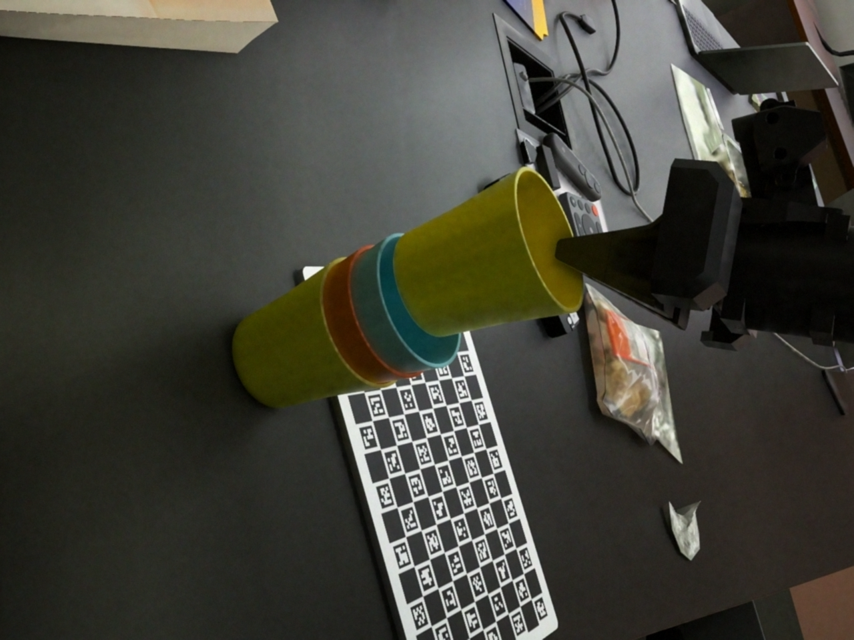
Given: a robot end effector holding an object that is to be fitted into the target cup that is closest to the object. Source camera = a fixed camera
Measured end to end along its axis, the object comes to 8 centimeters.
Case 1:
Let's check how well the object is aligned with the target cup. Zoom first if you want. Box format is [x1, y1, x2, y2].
[290, 150, 550, 410]
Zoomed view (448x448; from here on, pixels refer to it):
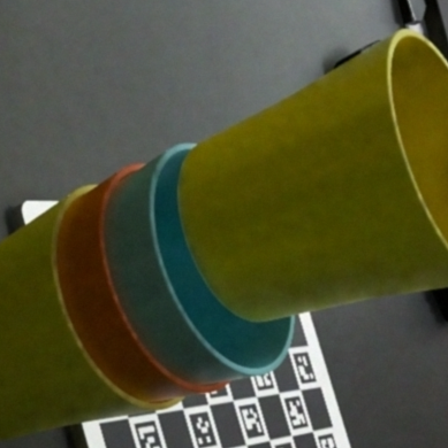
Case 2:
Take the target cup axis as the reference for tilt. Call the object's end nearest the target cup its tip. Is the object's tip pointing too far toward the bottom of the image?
No
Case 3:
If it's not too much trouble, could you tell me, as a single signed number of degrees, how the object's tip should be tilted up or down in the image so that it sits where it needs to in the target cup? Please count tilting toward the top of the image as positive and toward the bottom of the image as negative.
-2.2°
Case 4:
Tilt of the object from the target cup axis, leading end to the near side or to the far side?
Near side
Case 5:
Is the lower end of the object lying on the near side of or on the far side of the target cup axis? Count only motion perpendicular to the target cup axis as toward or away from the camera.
Near side
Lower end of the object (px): [223, 235]
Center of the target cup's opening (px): [225, 257]
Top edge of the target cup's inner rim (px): [182, 150]
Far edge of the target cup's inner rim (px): [276, 237]
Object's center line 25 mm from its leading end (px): [290, 211]
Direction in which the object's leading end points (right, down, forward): [-0.85, 0.29, 0.44]
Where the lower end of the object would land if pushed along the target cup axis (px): [215, 239]
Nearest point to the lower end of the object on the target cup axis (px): [233, 254]
